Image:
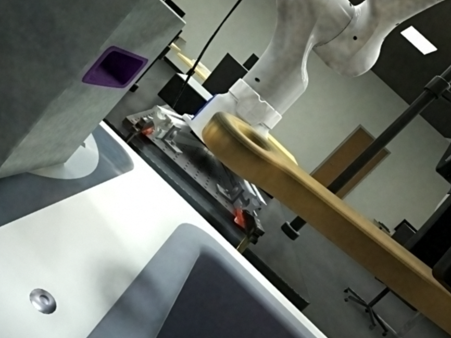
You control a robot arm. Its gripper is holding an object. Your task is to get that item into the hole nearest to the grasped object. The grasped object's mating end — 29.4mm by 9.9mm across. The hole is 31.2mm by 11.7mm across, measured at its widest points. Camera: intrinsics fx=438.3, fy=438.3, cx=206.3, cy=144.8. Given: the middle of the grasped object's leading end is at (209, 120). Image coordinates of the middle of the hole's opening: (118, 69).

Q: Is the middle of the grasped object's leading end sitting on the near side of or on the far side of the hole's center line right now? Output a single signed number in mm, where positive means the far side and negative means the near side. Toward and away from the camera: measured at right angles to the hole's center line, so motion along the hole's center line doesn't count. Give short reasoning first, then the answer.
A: Leading end at (209, 120), hole at (118, 69)
Gap along the axis ≈ 32.7 mm
Pushed straight in, it lands at (136, 51)
Its miss has a component of 0.7 px to the far side
Scale that way ≈ 1.01 px/mm
Offset = 0.7 / 1.01 = 0.7 mm
Answer: 0.7

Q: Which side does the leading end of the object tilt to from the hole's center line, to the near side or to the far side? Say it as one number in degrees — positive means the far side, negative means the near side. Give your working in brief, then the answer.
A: If it were straight, the object would be seen about 84° from end-on
It's seen about 85° from end-on
Its back end leans 85 - 84 = 1° to the far side, so its leading end points to the near side
Answer: -1

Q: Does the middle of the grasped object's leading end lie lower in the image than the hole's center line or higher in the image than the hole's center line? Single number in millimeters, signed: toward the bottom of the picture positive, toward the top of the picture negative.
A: -8.3

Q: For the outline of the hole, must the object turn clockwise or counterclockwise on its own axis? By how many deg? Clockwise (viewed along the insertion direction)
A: 6 deg clockwise

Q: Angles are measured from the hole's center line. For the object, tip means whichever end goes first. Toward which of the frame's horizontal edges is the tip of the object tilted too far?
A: Toward the bottom edge

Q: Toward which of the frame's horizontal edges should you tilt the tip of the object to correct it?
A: Toward the top edge

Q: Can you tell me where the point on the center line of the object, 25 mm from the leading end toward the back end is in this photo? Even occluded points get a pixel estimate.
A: (270, 170)

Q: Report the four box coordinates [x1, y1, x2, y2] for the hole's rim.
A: [86, 49, 144, 86]
